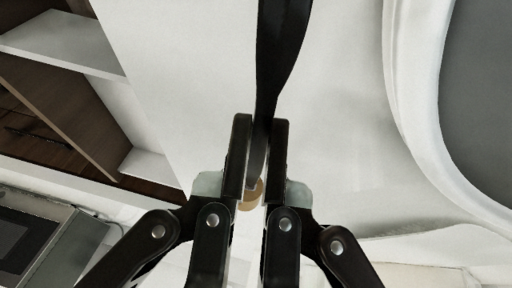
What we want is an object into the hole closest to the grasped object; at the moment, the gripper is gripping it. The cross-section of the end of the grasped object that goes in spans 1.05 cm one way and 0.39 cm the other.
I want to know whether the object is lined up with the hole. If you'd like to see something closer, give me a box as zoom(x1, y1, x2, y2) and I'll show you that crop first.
zoom(210, 130, 310, 230)
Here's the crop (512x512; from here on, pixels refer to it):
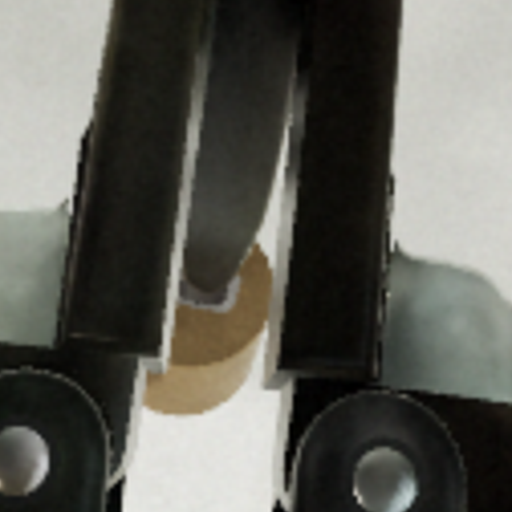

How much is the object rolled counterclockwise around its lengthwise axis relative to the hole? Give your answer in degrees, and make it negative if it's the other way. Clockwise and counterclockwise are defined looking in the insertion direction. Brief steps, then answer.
Across its leading end, its midline runs from (195, 285) to (220, 284)
Matched to the hole, that would run from (195, 281) to (220, 287)
So it's rolled about 18° counterclockwise
=> +18
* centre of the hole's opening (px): (189, 283)
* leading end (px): (207, 284)
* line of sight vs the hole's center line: 23°
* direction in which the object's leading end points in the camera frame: [-0.08, 0.55, 0.83]
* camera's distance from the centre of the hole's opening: 17.2 cm
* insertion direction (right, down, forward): [-0.10, 0.56, 0.83]
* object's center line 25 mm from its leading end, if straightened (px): (221, 214)
